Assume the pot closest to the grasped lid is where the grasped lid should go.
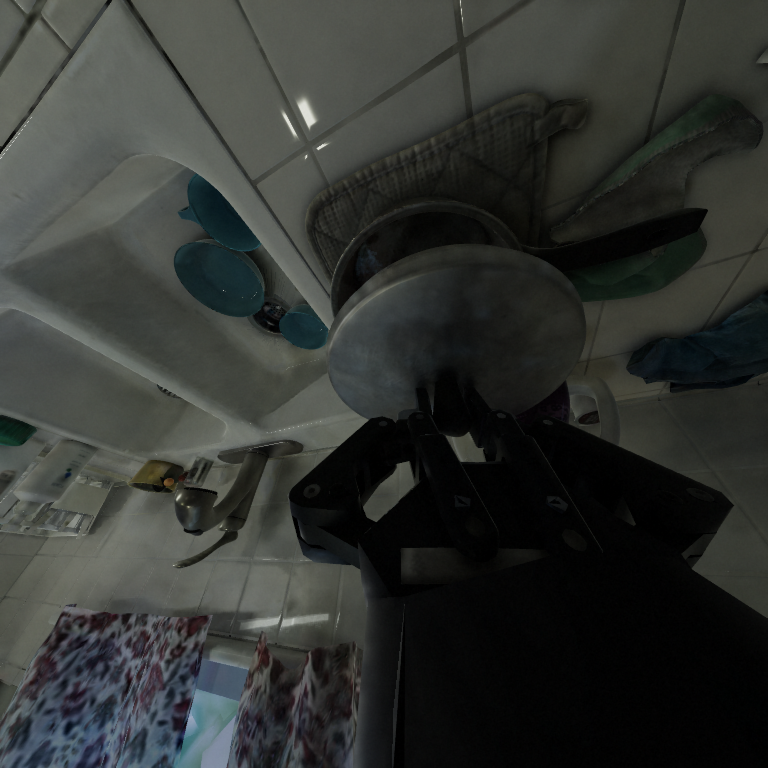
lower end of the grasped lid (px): (442, 354)
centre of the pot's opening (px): (426, 311)
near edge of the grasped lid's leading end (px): (432, 247)
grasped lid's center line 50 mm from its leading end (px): (452, 415)
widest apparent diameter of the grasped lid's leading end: 230 px
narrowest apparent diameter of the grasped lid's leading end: 160 px
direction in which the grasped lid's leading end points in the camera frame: [0.02, -0.79, 0.61]
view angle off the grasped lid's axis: 46.5°
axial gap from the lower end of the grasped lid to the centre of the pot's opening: 60.0 mm
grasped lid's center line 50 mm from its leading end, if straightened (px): (450, 414)
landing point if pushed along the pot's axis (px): (435, 303)
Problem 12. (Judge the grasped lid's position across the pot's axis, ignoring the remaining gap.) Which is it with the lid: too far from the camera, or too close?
Too close to the camera, 5.9 mm.
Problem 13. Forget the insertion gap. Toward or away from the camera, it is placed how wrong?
Too much toward the camera
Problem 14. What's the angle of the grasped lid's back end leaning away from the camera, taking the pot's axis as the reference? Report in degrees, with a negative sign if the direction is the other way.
0.7
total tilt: 1.4°
